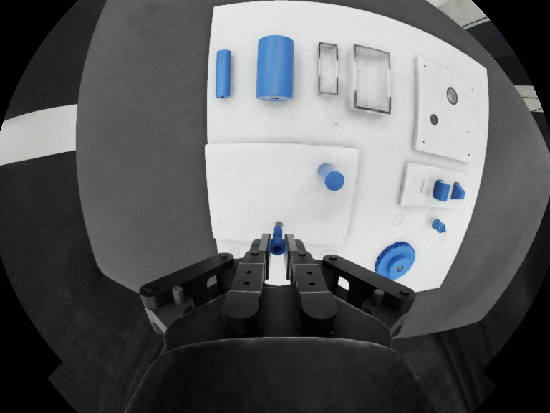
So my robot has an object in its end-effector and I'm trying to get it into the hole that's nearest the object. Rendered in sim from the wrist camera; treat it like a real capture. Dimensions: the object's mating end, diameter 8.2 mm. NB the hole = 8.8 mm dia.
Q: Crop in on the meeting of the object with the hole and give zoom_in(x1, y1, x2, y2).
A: zoom_in(240, 190, 340, 290)
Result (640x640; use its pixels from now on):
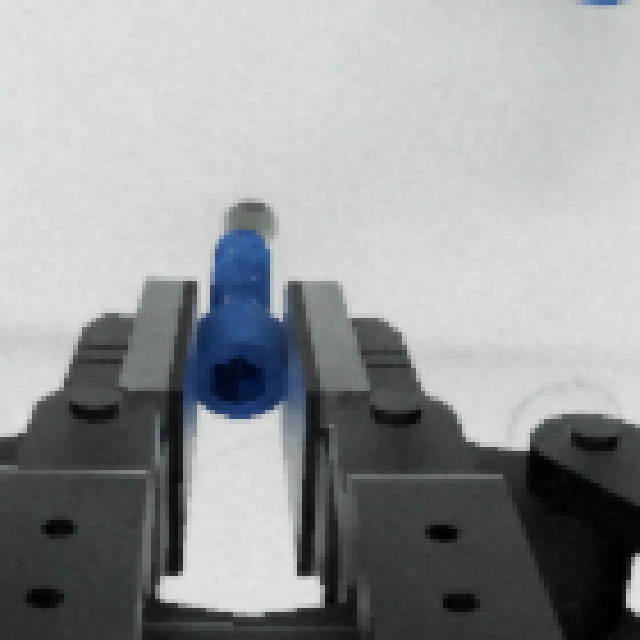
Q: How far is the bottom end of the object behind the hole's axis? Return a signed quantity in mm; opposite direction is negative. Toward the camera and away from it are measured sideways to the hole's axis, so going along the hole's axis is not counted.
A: -9.1
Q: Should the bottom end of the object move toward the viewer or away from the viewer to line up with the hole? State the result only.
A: Away
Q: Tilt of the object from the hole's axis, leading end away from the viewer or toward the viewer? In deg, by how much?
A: Toward, 5°
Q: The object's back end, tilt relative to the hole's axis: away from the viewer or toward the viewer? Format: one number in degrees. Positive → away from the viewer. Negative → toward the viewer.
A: +5
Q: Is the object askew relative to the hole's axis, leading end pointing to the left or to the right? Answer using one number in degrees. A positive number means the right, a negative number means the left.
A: -2
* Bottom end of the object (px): (242, 253)
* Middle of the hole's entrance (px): (250, 225)
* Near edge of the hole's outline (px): (252, 200)
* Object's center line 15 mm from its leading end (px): (240, 316)
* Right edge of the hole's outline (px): (277, 227)
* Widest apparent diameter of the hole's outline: 54 px
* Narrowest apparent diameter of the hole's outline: 48 px
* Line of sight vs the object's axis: 34°
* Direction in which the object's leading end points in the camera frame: [0.03, -0.45, 0.89]
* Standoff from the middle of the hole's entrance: 26.4 mm
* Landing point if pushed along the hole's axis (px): (249, 174)
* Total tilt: 5°
